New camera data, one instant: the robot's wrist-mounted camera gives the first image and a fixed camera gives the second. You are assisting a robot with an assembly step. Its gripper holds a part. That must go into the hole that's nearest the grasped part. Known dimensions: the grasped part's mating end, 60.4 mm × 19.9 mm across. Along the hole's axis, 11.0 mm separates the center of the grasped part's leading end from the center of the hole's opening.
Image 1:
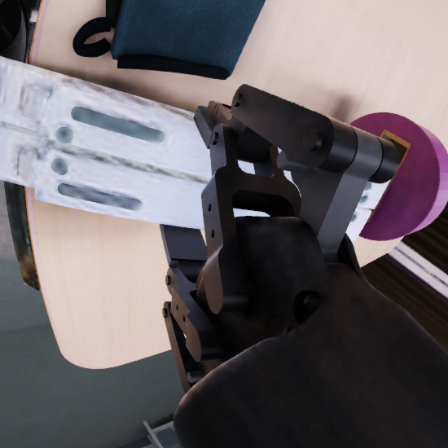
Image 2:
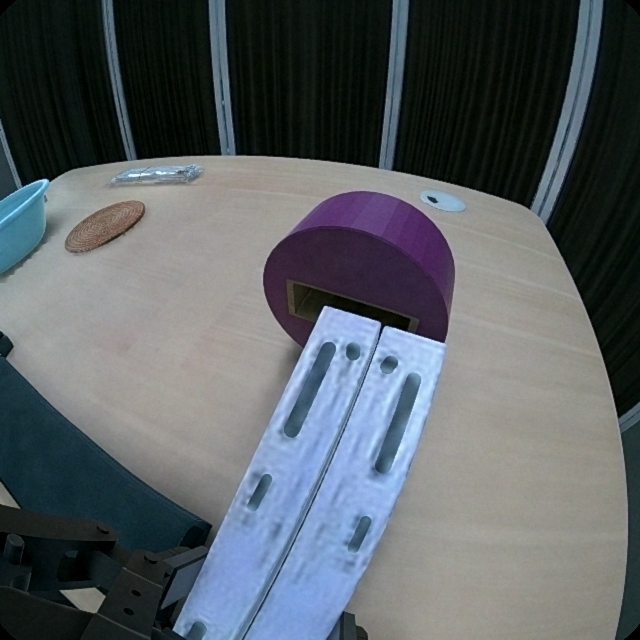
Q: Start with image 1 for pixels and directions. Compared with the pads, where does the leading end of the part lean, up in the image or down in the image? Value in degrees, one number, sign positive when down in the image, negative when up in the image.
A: 0

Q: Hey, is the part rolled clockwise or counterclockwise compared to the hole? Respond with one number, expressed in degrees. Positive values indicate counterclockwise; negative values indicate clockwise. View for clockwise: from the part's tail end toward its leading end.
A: -1

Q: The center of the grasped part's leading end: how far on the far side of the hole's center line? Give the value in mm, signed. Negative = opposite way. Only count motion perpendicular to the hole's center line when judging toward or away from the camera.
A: 5

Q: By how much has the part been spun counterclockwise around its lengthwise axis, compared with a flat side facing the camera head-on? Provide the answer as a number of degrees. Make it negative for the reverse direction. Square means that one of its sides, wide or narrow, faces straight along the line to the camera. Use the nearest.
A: -27

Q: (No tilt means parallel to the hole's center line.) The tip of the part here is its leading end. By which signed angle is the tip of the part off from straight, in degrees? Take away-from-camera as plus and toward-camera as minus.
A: -13°

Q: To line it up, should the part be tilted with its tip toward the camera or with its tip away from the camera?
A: Tilt it 13° with its tip away from the camera.

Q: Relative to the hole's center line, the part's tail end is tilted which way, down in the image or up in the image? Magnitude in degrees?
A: Up, 9°

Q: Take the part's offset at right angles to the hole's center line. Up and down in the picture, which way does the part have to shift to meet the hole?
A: Up
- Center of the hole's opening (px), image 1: (376,176)
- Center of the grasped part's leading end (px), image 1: (365,205)
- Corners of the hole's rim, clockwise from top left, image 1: (383,134), (408,148), (369,217), (347,201)
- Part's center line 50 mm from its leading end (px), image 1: (318,197)
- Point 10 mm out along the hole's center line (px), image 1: (371,175)
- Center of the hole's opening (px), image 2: (348,316)
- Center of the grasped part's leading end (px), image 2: (384,332)
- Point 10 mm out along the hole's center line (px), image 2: (341,328)
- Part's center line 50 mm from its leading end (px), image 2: (346,430)
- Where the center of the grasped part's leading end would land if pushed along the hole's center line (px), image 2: (389,317)
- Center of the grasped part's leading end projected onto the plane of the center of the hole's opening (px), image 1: (372,204)
